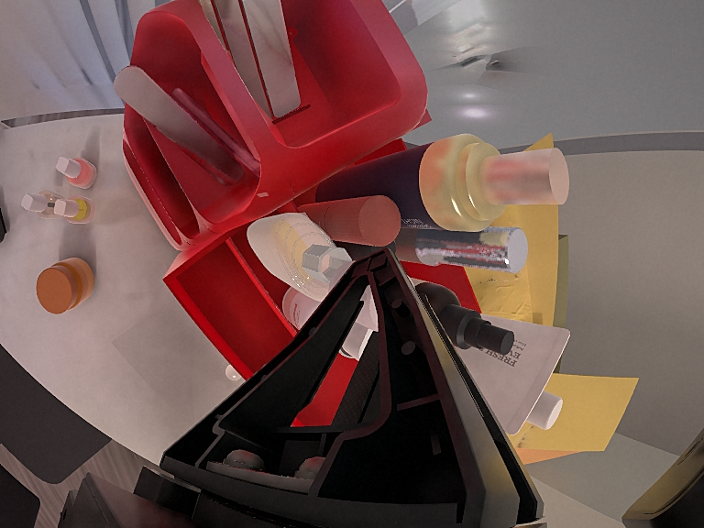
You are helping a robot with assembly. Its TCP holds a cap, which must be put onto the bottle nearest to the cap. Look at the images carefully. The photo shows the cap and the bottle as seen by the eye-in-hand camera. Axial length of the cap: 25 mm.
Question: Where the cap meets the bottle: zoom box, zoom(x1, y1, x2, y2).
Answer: zoom(290, 220, 420, 350)
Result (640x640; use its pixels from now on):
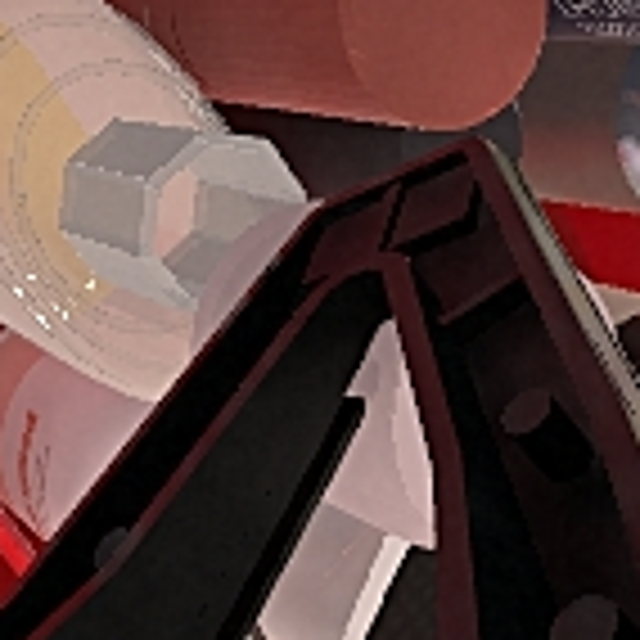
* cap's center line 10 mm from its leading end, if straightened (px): (382, 365)
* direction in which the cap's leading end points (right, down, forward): [-0.55, -0.11, 0.83]
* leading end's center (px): (312, 339)
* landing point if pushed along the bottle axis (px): (205, 298)
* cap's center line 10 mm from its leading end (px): (391, 364)
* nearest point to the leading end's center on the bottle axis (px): (334, 255)

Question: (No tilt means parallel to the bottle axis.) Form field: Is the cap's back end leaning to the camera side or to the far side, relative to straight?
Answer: The back end leans 4° to the far side.
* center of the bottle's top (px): (224, 225)
